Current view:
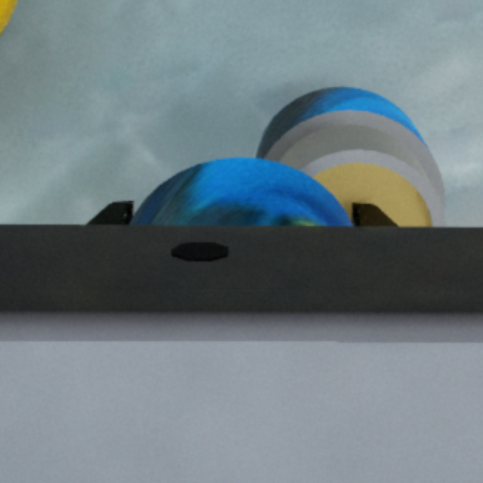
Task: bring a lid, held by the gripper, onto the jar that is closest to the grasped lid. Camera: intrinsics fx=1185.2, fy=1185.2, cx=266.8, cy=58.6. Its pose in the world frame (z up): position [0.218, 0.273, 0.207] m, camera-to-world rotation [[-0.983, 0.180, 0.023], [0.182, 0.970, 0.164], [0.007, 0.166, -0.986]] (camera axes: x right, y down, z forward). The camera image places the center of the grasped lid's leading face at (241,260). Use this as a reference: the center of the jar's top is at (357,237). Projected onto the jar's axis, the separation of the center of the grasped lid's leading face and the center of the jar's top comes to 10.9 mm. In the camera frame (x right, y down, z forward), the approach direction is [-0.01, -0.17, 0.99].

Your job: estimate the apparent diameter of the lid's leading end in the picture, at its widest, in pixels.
237 px
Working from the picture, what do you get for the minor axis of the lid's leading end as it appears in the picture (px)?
204 px
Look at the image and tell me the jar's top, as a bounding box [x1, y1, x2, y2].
[267, 150, 446, 322]
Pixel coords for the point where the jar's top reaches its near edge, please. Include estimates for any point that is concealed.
(348,149)
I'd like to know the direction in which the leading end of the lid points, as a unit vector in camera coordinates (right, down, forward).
[-0.02, -0.37, 0.93]
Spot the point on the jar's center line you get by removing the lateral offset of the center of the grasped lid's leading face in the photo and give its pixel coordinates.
(363,261)
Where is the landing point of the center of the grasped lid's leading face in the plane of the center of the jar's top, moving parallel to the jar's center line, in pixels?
(242,236)
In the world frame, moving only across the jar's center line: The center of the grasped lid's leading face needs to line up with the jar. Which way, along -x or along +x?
-x
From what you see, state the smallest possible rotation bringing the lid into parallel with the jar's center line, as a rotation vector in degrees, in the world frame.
[12, -2, 0]
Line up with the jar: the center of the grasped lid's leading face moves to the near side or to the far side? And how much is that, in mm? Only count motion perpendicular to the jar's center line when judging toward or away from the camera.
far side, 2.0 mm
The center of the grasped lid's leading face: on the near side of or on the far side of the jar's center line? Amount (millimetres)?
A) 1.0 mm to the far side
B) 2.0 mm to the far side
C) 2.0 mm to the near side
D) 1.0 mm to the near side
C
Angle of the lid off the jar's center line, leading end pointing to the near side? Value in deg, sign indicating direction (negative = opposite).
12
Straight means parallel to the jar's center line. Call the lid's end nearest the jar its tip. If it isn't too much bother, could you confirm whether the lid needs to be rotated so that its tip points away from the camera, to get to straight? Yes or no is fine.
Yes
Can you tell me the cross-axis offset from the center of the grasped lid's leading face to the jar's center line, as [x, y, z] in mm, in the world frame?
[-16.8, 3.3, 0.0]
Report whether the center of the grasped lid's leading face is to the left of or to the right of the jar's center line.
left
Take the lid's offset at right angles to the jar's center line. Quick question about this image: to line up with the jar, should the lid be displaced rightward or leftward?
It should be displaced rightward.
